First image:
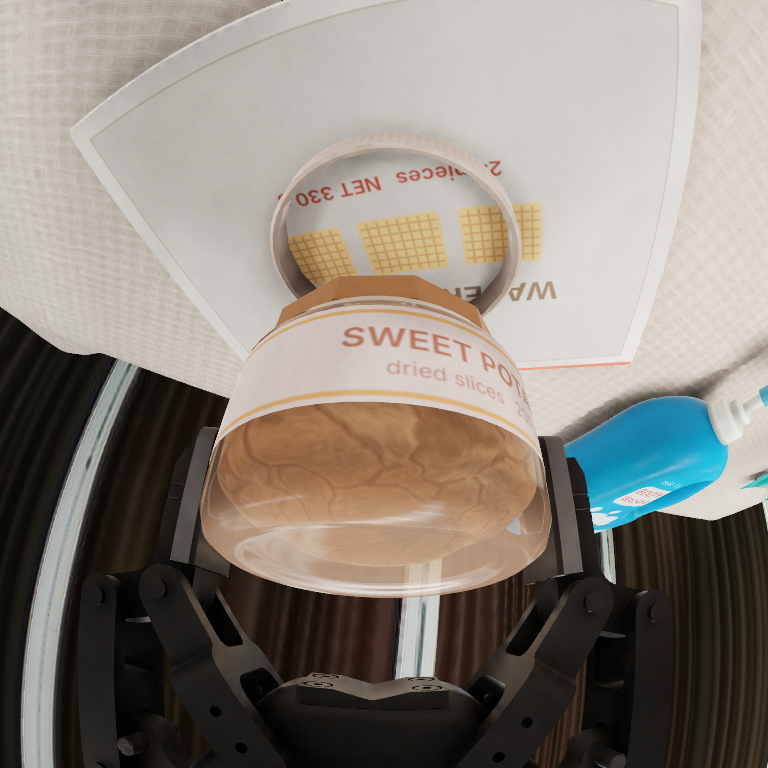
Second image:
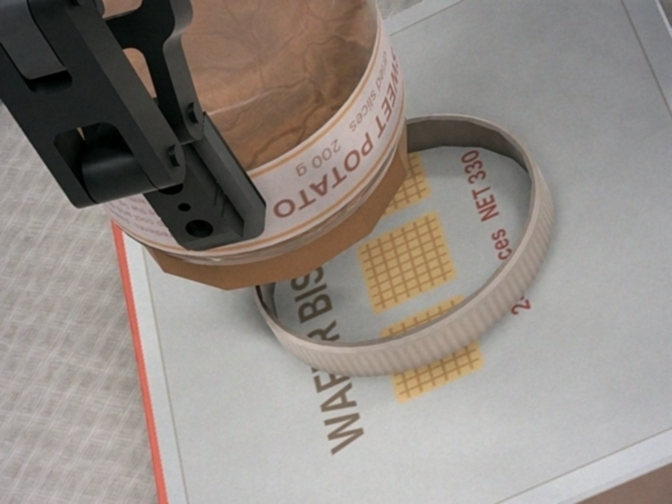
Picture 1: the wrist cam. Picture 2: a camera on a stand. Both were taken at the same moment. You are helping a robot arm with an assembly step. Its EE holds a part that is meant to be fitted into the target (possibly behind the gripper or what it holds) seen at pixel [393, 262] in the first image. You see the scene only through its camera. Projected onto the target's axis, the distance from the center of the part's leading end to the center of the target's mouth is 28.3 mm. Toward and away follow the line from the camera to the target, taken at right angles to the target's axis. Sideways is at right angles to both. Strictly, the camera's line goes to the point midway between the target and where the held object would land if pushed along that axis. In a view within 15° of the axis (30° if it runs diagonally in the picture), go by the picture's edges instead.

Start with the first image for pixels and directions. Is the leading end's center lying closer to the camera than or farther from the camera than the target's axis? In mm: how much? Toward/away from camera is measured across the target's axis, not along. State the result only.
farther, 23 mm
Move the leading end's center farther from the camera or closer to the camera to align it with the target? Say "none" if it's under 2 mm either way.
closer
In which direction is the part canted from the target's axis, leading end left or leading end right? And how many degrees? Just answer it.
left, 3°
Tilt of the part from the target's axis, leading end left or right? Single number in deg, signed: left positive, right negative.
3
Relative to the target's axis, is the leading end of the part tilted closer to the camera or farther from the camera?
farther
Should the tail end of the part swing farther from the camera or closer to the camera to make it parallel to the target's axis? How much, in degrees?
farther, 8°
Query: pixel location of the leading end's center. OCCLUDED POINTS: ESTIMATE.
(381, 373)
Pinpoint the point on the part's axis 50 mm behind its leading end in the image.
(375, 522)
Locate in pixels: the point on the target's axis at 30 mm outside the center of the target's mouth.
(383, 329)
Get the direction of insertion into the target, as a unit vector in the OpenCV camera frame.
[0.10, -0.83, 0.55]
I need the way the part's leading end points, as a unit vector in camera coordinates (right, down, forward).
[0.03, -0.75, 0.66]
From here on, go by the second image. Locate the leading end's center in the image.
(268, 173)
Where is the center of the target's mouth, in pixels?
(391, 227)
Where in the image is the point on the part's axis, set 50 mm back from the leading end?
(207, 39)
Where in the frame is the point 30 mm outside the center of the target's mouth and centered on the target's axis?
(346, 149)
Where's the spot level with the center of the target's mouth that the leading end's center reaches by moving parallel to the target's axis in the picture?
(312, 245)
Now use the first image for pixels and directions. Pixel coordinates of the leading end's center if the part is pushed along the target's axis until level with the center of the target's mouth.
(389, 310)
